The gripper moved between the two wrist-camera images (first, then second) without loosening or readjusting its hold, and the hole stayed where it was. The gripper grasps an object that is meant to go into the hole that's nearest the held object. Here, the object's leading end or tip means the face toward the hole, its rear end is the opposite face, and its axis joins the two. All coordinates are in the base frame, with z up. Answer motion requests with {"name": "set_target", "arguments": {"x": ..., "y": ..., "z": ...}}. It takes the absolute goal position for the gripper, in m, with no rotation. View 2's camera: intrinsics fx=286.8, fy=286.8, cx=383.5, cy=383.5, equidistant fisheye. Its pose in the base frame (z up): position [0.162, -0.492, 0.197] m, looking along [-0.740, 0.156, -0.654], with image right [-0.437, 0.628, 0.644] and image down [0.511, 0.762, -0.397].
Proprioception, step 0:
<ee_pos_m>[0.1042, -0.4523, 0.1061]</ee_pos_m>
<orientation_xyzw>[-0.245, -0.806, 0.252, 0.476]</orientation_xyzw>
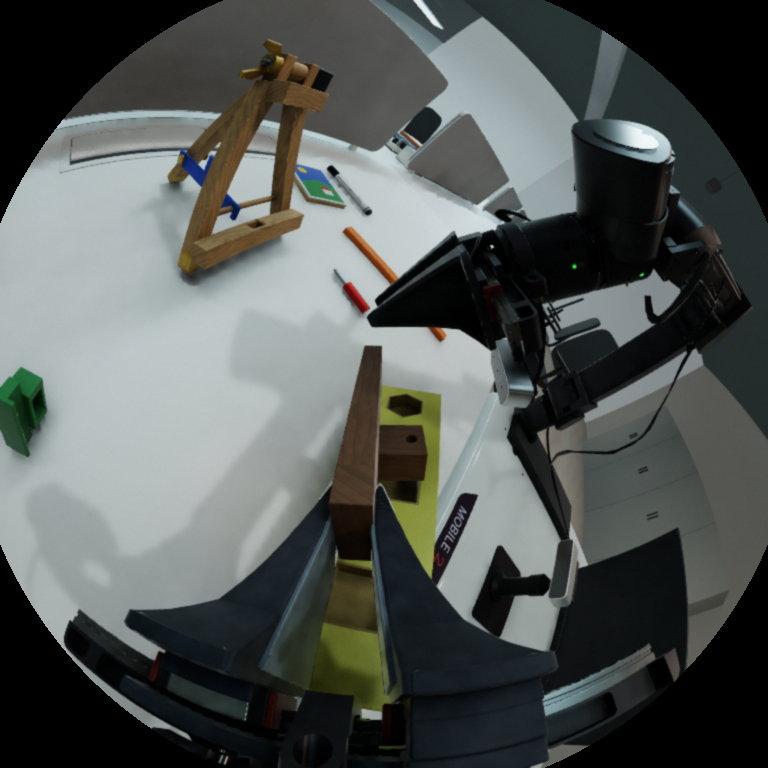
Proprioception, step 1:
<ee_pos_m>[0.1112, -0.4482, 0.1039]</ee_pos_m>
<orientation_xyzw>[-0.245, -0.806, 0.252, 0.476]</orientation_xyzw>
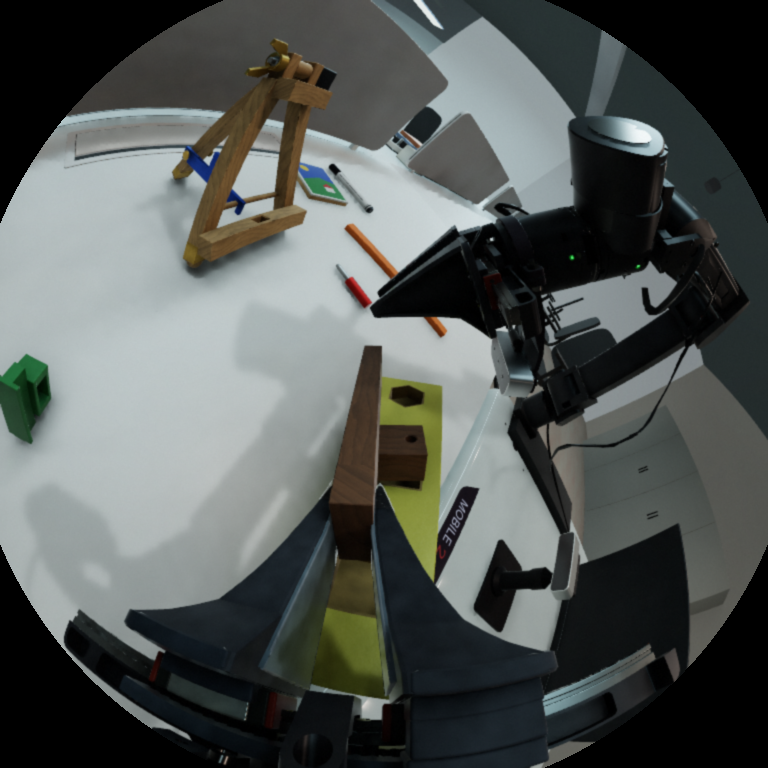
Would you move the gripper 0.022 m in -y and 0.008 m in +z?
{"name": "set_target", "arguments": {"x": 0.1112, "y": -0.4702, "z": 0.1119}}

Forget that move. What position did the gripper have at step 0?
[0.1042, -0.4523, 0.1061]
